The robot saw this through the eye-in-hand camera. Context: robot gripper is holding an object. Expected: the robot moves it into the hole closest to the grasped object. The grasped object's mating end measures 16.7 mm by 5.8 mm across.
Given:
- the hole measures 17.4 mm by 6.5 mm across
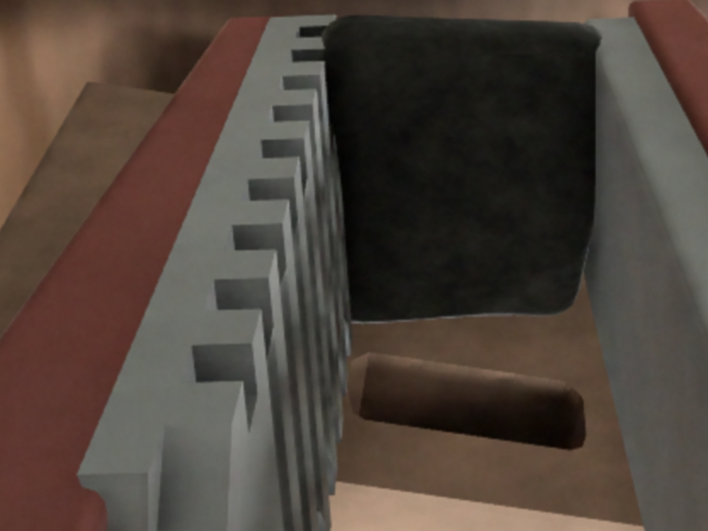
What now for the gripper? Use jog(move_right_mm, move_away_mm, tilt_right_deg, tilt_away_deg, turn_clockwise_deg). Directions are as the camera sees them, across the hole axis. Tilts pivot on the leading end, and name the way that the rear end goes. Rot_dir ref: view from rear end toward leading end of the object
jog(2.1, 2.8, 6, 4, 4)
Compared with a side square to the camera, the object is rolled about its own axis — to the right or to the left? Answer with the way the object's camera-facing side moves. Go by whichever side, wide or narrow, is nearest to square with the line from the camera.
right
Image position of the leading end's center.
[455, 305]
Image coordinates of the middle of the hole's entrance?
[466, 399]
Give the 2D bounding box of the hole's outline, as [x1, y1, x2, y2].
[342, 349, 588, 453]
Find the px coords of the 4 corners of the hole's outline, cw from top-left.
[352, 349], [581, 383], [588, 453], [342, 417]
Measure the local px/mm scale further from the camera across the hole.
10.4
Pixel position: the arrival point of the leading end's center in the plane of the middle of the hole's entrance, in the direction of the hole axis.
[431, 421]
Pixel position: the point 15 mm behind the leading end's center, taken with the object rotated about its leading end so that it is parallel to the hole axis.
[494, 117]
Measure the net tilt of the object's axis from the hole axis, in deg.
7
